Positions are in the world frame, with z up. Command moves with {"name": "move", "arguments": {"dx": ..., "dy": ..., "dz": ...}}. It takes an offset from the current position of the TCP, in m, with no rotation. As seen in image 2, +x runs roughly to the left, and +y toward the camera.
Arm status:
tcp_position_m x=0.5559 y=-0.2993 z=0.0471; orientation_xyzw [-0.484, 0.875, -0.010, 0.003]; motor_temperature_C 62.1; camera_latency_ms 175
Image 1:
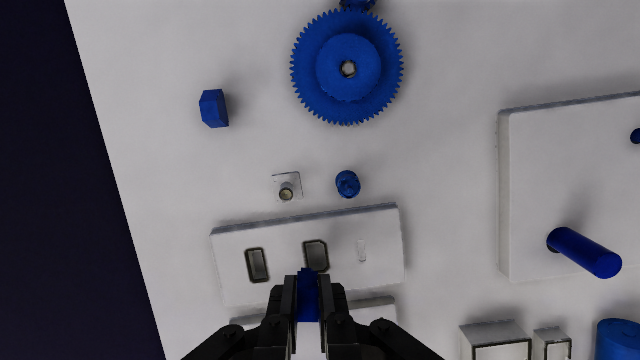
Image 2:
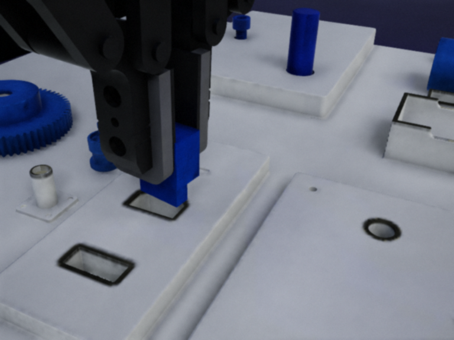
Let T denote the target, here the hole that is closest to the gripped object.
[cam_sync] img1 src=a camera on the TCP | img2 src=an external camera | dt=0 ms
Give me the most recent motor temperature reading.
62.1 C
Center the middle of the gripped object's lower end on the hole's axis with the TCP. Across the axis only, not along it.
{"name": "move", "arguments": {"dx": 0.0045, "dy": -0.0100, "dz": 0.0000}}
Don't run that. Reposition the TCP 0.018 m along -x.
{"name": "move", "arguments": {"dx": -0.0180, "dy": 0.0000, "dz": 0.0000}}
